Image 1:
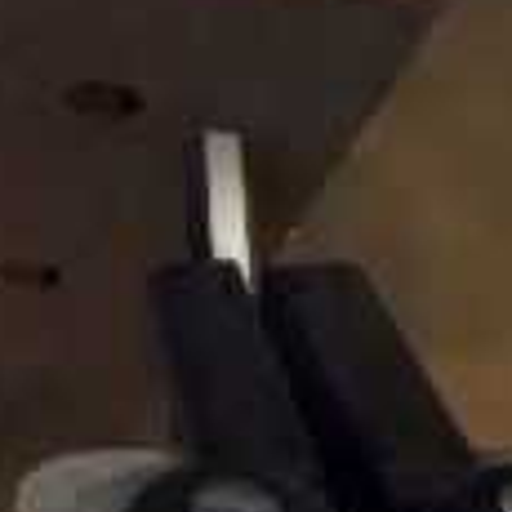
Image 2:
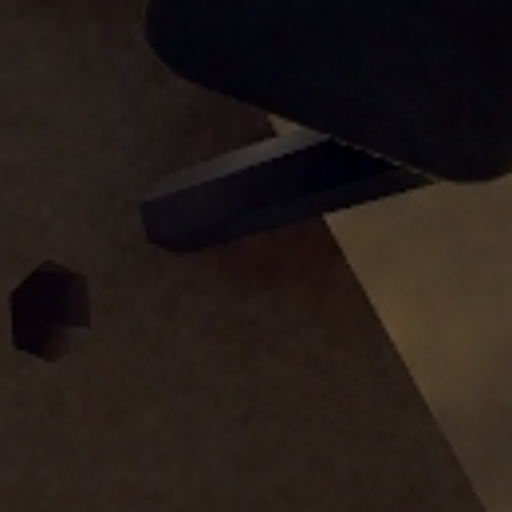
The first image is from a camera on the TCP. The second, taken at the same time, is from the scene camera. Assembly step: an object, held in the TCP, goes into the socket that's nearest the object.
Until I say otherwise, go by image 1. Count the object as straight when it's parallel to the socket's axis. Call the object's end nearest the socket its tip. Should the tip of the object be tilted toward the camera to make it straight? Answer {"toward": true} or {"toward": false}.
{"toward": true}
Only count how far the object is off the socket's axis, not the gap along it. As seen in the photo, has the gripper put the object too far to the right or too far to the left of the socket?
It has put it too far to the right.
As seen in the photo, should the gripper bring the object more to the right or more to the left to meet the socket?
It should bring it more to the left.
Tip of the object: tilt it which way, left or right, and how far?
8° to the right
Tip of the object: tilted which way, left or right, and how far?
8° to the left
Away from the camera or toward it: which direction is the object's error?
Away from the camera.
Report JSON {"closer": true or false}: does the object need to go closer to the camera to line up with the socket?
{"closer": true}
